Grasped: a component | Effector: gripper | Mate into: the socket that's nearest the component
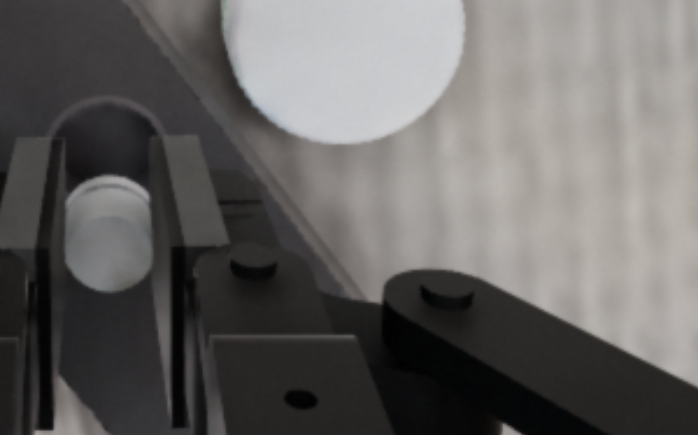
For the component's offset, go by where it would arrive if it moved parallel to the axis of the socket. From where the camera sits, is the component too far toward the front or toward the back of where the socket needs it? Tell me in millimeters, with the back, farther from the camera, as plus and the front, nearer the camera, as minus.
+2.8 mm
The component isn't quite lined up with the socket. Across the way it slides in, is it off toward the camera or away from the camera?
away
